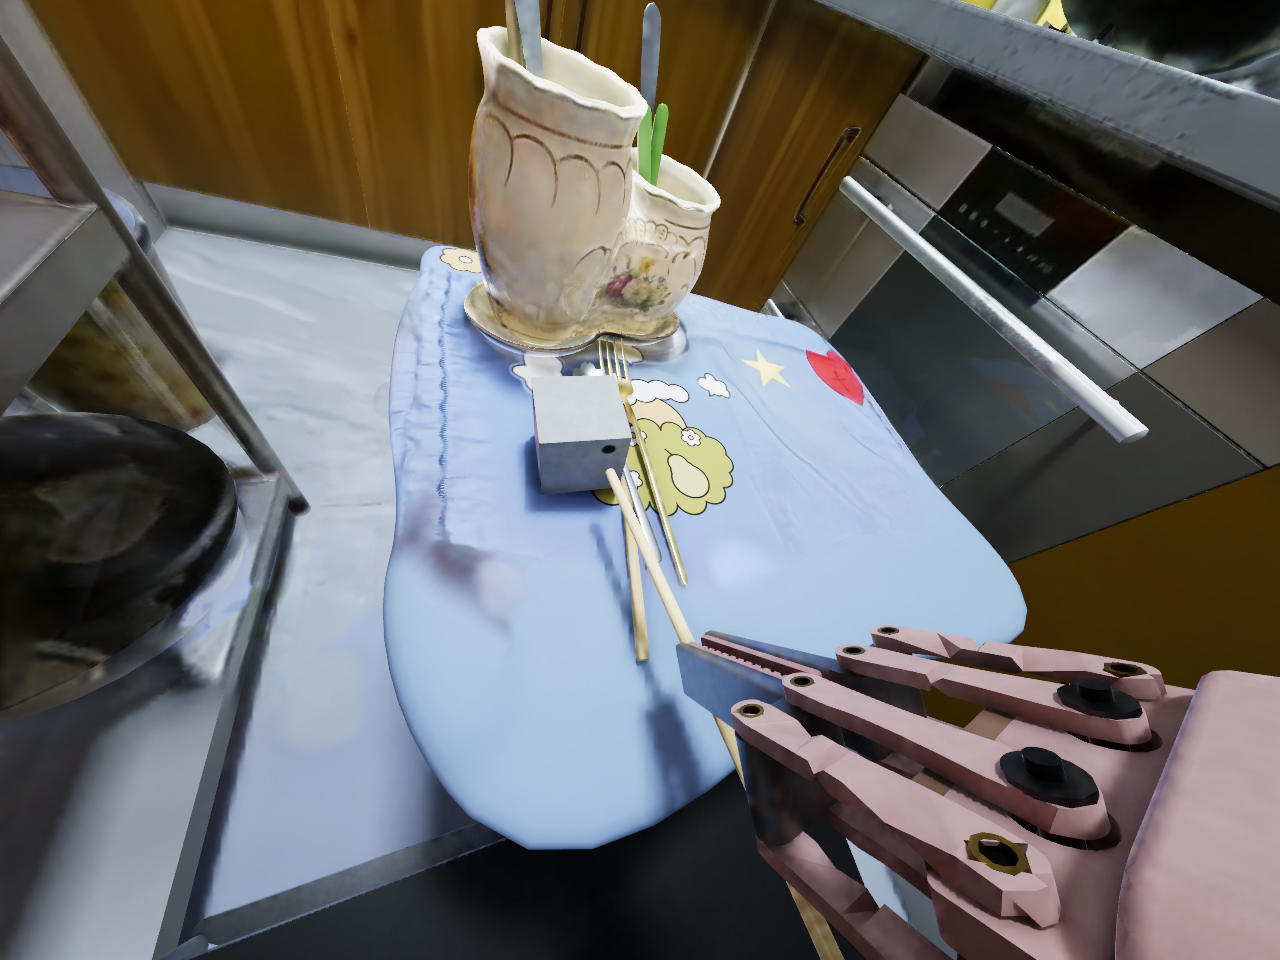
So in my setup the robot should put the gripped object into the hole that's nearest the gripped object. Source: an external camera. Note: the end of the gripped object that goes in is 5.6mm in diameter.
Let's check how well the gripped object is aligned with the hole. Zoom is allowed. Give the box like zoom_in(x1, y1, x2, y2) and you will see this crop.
zoom_in(540, 420, 640, 520)
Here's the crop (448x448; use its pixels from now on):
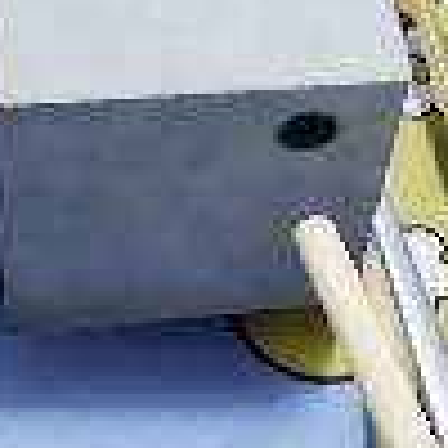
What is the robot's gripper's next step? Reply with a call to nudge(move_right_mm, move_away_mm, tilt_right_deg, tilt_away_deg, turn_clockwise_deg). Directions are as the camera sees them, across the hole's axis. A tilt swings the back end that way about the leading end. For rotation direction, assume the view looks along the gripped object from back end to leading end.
nudge(2.3, -5.7, -10, -1, 0)
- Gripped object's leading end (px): [310, 227]
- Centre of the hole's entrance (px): [307, 131]
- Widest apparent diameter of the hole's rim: 57 px
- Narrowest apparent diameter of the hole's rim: 34 px
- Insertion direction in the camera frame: [-0.23, -0.83, 0.51]
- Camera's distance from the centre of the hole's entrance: 21.7 cm
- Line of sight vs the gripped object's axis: 58 degrees
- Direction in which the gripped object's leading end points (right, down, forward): [-0.39, -0.78, 0.48]
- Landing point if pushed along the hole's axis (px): [295, 161]
